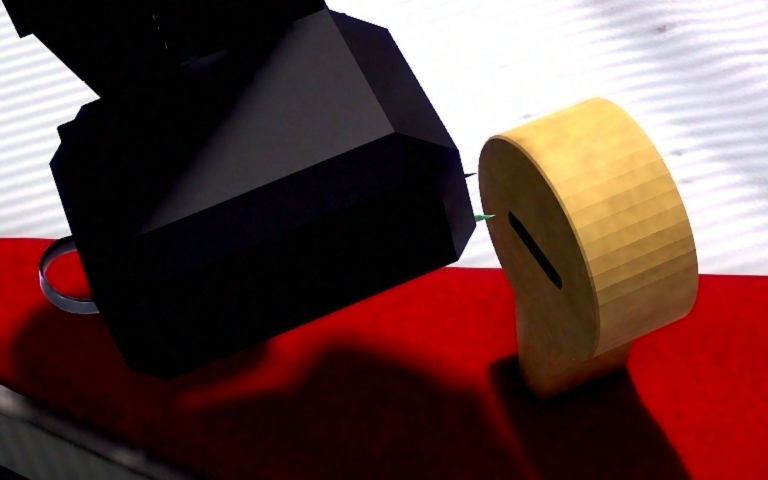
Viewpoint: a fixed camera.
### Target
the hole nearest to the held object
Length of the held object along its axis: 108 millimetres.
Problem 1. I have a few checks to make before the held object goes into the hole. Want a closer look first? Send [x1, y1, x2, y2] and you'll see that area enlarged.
[310, 10, 650, 350]
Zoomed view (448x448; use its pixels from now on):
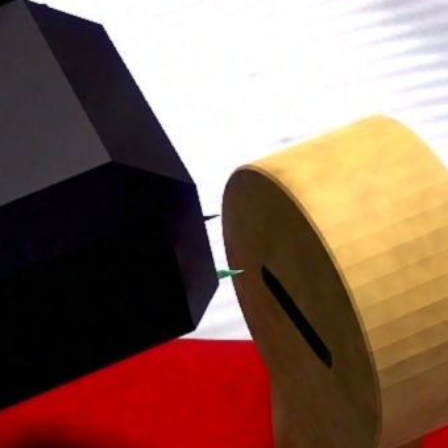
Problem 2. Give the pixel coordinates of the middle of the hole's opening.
[296, 316]
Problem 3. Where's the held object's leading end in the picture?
[235, 241]
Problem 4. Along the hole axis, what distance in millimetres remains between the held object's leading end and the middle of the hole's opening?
1.9 mm
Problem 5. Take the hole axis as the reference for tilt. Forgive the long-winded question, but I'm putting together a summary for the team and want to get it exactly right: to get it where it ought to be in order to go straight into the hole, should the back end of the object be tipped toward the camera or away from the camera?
Away
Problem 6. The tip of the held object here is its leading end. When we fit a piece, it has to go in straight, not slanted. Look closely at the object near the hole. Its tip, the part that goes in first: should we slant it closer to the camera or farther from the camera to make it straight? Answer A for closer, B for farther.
A
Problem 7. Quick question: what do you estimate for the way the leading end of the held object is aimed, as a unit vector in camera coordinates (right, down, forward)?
[0.94, -0.19, 0.29]
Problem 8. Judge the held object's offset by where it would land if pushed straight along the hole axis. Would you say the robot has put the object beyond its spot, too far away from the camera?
Yes
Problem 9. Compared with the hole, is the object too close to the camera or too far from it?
Too far
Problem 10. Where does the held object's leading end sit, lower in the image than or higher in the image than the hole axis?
Higher
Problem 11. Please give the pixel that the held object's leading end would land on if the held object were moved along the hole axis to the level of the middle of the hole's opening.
[244, 237]
